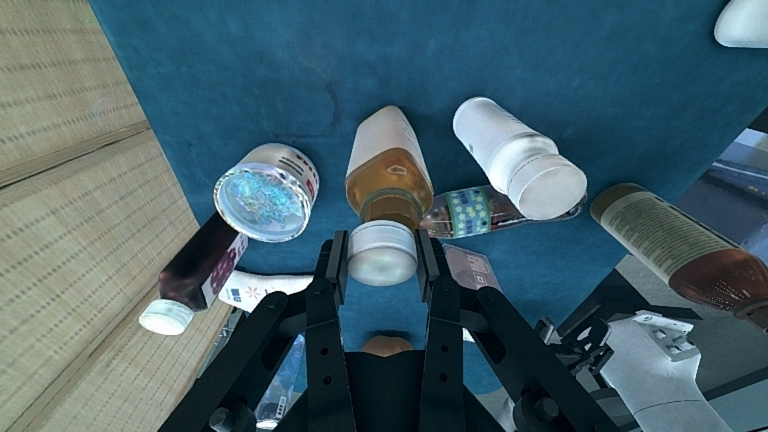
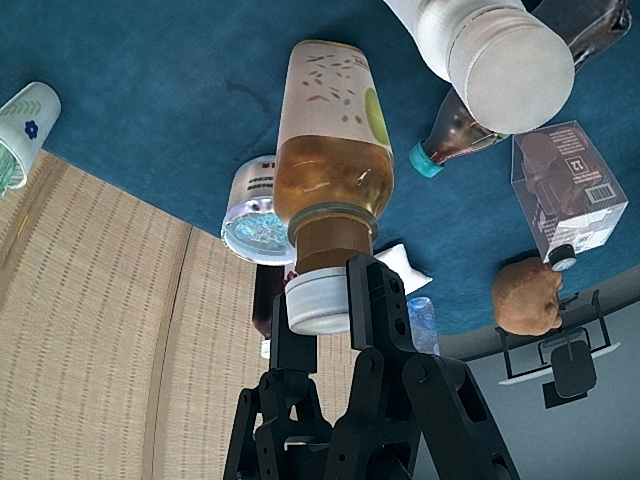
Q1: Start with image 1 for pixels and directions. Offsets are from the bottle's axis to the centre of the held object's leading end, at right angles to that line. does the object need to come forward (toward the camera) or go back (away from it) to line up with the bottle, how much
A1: forward, 3.7 mm

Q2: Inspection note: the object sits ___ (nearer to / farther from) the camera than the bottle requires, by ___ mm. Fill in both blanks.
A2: Farther from, 3.7 mm

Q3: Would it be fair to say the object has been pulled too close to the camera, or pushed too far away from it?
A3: pushed

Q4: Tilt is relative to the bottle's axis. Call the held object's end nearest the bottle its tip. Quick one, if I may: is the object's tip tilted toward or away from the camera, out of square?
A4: Toward

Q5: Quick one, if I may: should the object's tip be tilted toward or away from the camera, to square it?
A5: Away

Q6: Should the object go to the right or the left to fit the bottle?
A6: It should go to the right.
